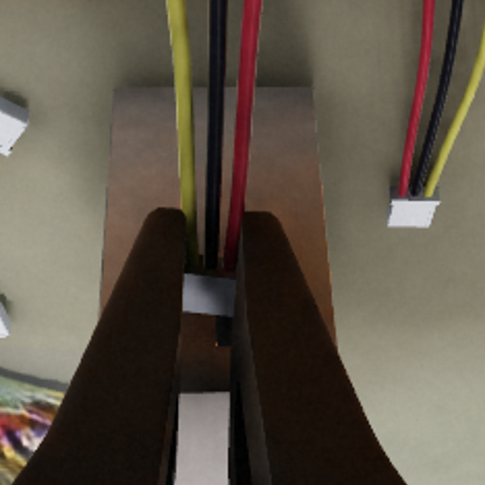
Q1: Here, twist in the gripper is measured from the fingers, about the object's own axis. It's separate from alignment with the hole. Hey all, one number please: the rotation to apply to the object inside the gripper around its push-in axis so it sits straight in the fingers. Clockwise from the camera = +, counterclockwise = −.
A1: -5.2°
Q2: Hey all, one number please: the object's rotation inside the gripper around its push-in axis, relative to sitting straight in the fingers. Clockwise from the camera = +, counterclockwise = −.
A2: 5.2°
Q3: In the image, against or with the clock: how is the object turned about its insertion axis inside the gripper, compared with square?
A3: with the clock
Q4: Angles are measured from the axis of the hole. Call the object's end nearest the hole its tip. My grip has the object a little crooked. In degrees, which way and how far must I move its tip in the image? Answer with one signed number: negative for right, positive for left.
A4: -3.8°
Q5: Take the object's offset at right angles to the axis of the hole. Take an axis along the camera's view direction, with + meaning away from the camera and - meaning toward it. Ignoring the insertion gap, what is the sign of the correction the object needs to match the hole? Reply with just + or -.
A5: +
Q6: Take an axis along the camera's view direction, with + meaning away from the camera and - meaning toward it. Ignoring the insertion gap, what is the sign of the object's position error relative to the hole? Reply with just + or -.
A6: -
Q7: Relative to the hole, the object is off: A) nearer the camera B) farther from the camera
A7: A
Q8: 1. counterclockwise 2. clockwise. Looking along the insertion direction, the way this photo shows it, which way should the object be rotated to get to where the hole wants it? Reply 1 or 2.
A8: 1
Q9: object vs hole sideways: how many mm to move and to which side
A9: 5.0 mm, right
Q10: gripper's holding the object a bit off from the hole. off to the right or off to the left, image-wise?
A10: to the left
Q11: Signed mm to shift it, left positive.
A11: -5.0 mm
